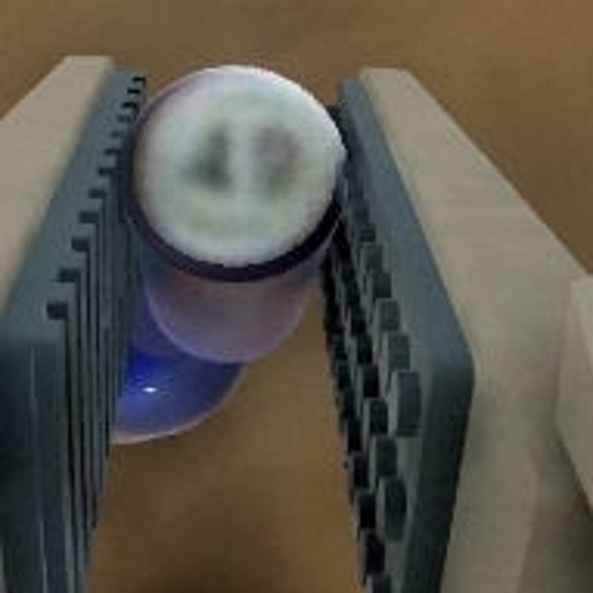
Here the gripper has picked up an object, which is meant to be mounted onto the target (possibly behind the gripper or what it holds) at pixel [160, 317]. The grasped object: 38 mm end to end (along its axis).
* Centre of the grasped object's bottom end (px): [227, 284]
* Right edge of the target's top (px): [231, 320]
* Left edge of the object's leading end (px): [146, 285]
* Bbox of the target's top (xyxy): [88, 245, 231, 390]
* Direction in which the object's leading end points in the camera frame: [-0.05, 0.13, 0.99]
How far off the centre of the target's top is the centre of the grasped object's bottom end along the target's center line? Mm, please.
Unclear when looking along the axis: roughly 15 to 30 mm. A side view would settle it.
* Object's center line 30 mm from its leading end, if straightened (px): [326, 227]
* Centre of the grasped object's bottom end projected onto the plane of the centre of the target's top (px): [174, 315]
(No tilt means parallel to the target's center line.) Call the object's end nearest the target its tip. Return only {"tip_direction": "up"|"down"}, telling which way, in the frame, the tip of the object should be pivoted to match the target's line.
{"tip_direction": "up"}
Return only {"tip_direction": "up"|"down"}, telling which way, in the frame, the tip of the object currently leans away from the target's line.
{"tip_direction": "down"}
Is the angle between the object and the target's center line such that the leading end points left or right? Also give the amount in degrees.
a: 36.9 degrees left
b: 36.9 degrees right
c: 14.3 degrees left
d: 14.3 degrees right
d
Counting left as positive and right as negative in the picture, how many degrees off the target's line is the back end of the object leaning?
14.3°
